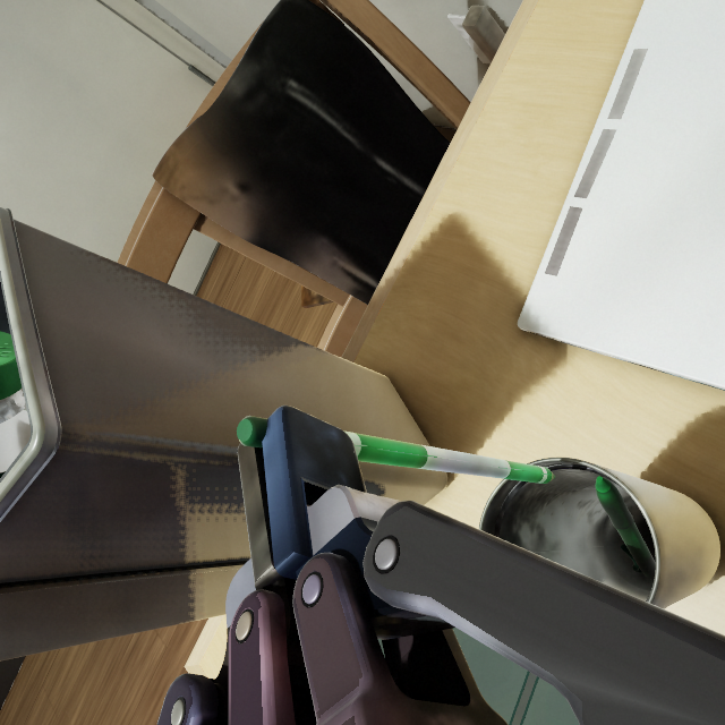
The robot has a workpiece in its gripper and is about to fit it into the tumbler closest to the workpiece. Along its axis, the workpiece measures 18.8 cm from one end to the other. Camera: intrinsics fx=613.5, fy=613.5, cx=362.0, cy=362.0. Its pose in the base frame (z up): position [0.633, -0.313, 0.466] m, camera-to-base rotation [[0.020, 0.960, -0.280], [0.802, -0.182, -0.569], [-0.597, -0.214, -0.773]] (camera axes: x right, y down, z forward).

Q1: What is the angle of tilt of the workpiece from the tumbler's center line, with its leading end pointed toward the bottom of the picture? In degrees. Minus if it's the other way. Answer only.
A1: -0.9
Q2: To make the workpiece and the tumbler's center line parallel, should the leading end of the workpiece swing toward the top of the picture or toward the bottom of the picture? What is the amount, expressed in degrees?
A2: Down, 0.9°
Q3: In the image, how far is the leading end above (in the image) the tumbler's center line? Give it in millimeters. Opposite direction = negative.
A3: +30.7
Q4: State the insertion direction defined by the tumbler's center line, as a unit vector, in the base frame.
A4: [0.00, 0.00, -1.00]
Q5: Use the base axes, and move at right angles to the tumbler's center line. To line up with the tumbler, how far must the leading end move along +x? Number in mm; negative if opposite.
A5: +30.9
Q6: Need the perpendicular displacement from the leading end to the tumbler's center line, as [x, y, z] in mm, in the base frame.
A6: [30.9, -0.3, 0.0]
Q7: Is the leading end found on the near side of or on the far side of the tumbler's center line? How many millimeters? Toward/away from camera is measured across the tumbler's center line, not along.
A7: Far side, 3.1 mm
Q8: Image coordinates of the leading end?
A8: (553, 476)
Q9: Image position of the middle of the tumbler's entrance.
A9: (560, 548)
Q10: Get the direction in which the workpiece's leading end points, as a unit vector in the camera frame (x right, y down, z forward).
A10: [0.59, 0.20, 0.78]
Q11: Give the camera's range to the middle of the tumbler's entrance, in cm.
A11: 29.3 cm
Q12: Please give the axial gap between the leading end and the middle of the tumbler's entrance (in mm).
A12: 0.2 mm
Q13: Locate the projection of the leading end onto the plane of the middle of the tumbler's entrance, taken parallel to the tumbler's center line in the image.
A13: (553, 476)
